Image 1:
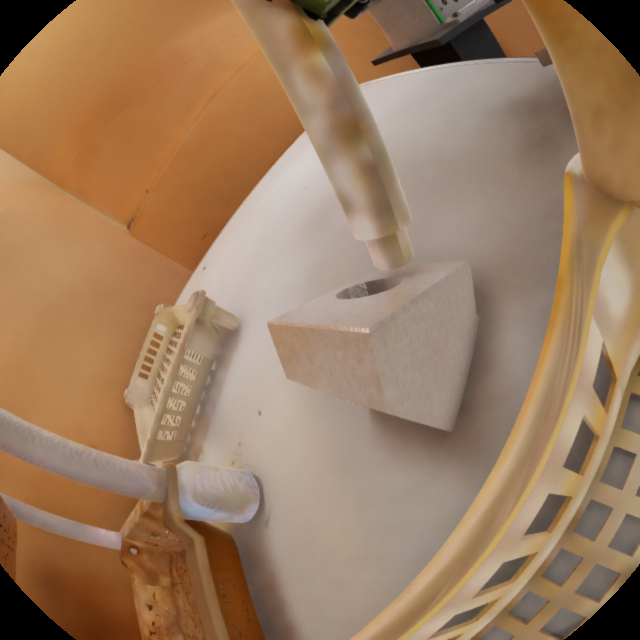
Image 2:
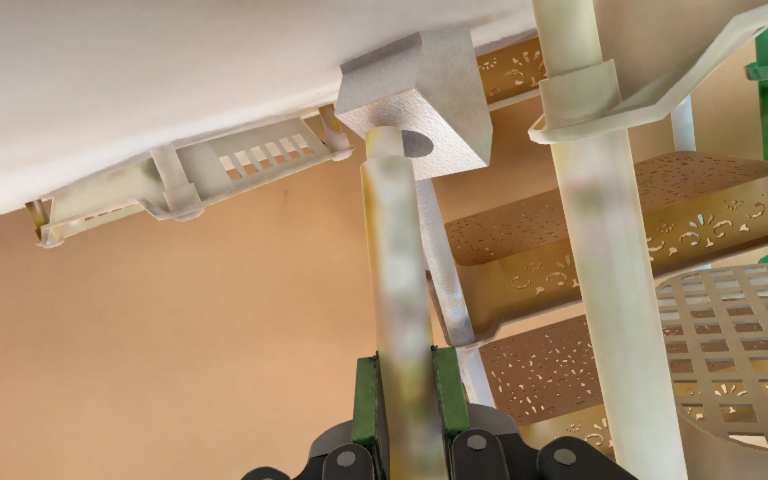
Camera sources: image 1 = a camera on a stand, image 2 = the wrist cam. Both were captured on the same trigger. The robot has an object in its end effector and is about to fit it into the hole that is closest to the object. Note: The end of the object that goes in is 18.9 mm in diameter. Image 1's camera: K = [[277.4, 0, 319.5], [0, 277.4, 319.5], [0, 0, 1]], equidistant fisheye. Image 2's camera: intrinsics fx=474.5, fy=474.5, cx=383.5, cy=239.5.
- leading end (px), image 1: (394, 259)
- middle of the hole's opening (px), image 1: (368, 287)
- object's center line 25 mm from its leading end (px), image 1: (367, 188)
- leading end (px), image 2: (383, 133)
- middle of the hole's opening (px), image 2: (408, 144)
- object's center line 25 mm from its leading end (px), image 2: (389, 199)
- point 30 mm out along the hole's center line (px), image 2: (397, 214)
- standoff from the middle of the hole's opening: 4.6 mm
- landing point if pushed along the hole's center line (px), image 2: (385, 122)
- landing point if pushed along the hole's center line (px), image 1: (397, 273)

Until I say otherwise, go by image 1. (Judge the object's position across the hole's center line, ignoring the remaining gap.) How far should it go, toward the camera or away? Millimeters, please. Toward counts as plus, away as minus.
+12.2 mm

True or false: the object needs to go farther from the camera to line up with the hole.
False

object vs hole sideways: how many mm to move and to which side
9.9 mm, left

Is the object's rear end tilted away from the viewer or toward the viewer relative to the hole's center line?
toward

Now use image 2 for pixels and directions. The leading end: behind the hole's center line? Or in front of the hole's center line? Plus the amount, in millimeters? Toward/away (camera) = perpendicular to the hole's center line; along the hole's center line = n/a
11.9 mm in front

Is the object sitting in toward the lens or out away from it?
in
